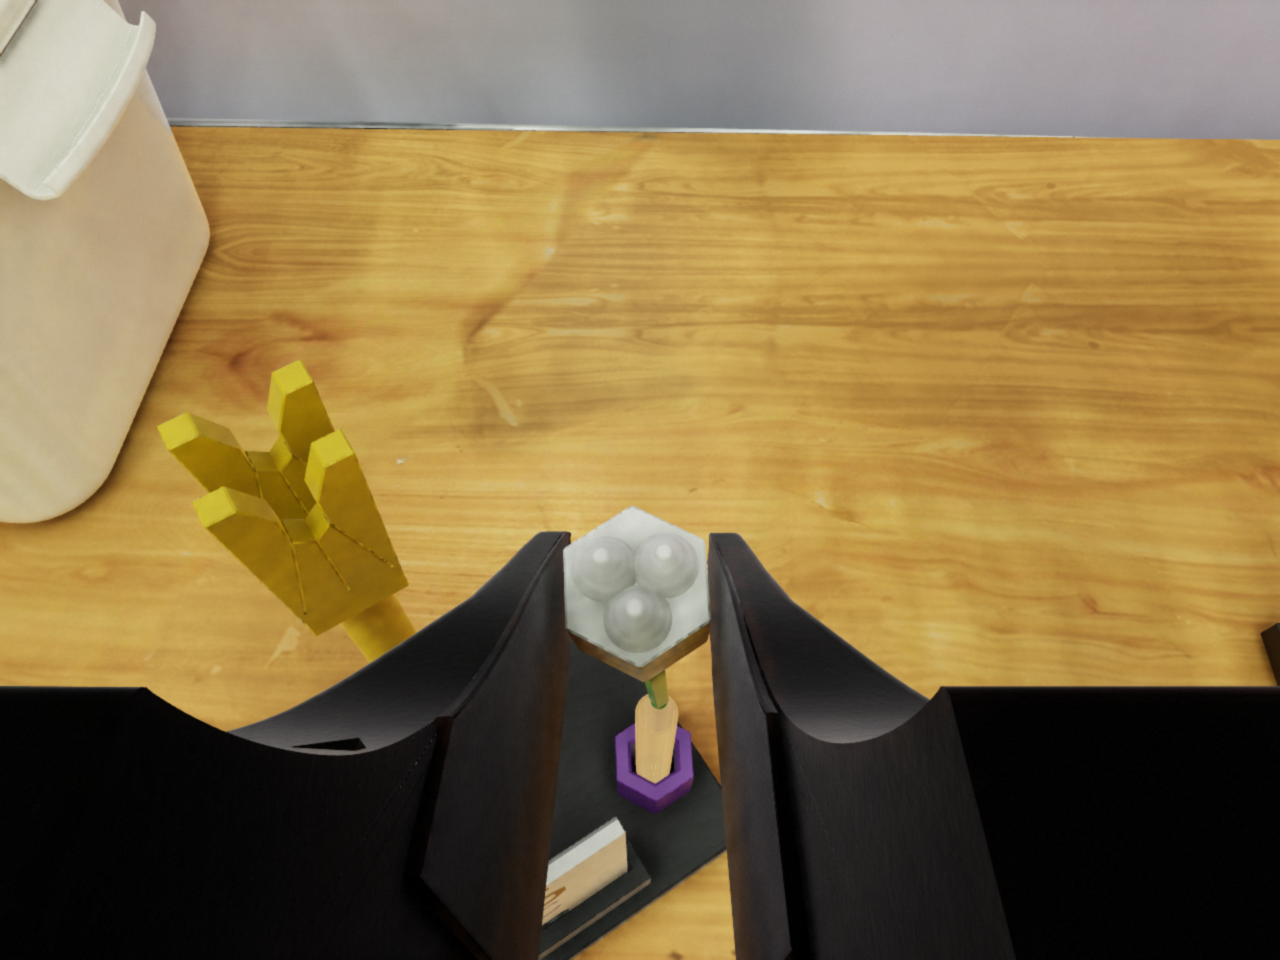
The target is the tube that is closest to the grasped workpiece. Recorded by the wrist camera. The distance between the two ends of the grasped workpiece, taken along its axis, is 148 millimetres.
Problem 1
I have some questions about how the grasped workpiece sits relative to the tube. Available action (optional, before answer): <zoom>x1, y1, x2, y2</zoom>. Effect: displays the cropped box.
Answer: <zoom>580, 630, 730, 780</zoom>
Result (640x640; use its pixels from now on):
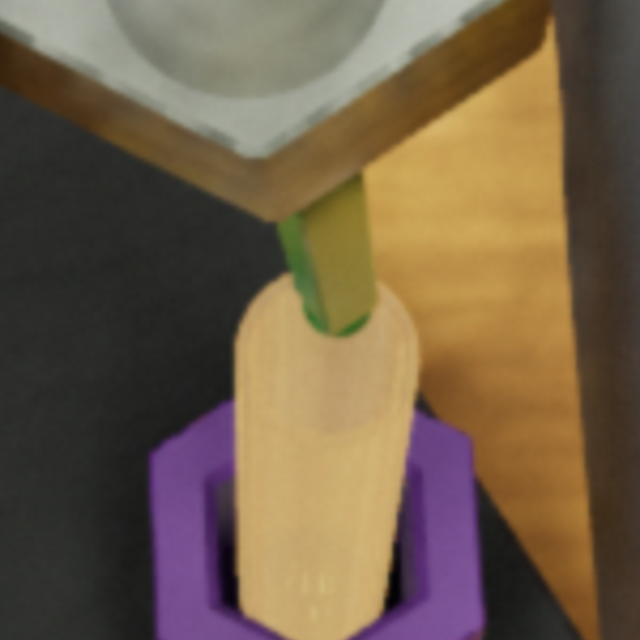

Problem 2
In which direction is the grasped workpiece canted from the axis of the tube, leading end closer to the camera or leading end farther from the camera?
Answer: Farther

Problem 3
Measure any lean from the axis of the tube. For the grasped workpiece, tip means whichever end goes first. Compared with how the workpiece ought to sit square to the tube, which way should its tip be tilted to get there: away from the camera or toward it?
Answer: Toward it

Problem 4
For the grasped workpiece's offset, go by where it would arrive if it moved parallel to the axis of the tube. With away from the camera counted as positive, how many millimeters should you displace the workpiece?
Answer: 2.5 mm

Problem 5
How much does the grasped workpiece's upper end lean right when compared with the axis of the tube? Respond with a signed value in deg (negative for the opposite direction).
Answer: -2
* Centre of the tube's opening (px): (327, 354)
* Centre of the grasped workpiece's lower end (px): (339, 304)
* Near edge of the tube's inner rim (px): (321, 433)
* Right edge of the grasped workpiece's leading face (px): (373, 307)
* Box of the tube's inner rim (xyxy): [250, 278, 405, 432]
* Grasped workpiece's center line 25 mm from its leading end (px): (329, 256)
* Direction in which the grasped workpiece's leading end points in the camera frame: [0.04, 0.33, 0.94]
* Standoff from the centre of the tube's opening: 20.9 mm
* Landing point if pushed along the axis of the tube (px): (332, 391)
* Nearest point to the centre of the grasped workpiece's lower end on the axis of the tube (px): (333, 265)
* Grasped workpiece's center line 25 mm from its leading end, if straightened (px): (348, 182)
